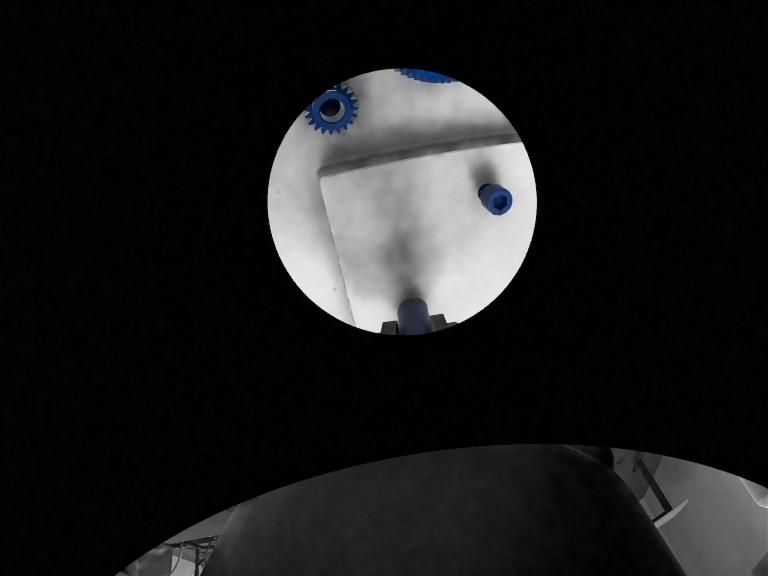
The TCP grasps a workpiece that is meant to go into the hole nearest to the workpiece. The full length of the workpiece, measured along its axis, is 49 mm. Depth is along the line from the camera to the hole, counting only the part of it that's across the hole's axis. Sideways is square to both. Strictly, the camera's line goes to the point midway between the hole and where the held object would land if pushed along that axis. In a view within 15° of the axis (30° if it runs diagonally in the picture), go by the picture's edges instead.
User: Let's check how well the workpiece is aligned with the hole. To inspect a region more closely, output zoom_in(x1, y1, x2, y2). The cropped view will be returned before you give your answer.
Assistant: zoom_in(360, 270, 460, 370)
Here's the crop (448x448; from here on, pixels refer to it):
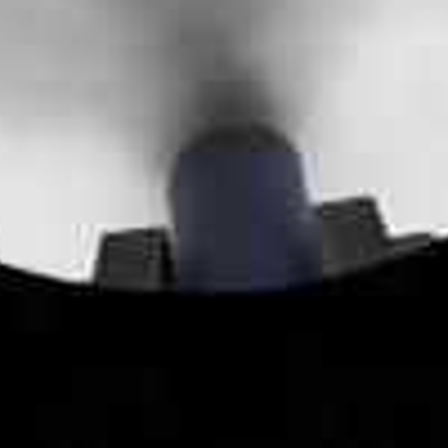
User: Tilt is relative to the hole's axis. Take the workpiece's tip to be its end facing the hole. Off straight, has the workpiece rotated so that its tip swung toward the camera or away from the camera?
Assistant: Away from the camera
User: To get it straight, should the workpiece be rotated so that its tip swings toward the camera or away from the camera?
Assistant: Toward the camera
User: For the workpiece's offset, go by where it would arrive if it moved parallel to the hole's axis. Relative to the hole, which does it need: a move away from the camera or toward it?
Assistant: away
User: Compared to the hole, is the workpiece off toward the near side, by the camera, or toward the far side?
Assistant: Toward the near side, 2.1 mm.
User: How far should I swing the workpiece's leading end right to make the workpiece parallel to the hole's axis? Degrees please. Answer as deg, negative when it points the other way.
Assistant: -8.1
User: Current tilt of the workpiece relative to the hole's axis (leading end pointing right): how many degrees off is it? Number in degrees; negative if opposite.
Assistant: 8.1
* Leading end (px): (236, 184)
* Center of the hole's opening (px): (235, 184)
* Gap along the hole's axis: 2.7 mm
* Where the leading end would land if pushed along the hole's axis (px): (230, 171)
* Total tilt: 12.6 degrees
